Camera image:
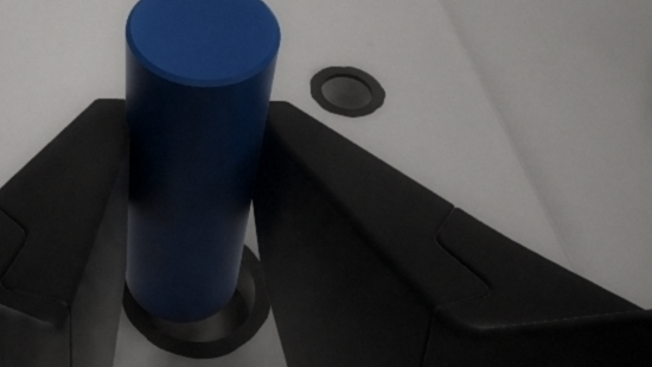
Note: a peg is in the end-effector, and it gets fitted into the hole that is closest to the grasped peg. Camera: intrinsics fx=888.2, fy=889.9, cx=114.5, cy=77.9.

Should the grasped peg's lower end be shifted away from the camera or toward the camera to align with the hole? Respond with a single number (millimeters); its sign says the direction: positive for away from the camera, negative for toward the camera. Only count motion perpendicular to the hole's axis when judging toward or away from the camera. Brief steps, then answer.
Bottom at [181, 273], hole at [196, 288]
Gap along the axis ≈ 1.8 mm
Pushed straight in, it lands at [180, 280]
Its miss has a component of 6.7 px away from the camera
Scale that way ≈ 5.92 px/mm
Offset = 6.7 / 5.92 = 1.1 mm
=> -1.1
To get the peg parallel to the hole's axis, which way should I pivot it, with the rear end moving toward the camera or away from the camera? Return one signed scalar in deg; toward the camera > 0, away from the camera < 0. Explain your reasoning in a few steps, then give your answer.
Bottom at [181, 273]
30 mm back along its center line: [191, 143]
If it were straight, that would be at [189, 135]
The difference has a component of 8.0 px toward the camera
At about 6.2 px/mm, that's 8.0 / 6.2 = 1.3 mm
Its rear end leans asin(1.3 / 30) = 2° that way, so its bottom points away from the camera
=> -2
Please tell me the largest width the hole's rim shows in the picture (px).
119 px
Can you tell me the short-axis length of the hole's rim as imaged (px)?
101 px
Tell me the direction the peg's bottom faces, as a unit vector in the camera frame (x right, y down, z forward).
[0.01, 0.68, 0.73]
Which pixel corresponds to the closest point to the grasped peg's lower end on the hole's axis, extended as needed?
[196, 281]
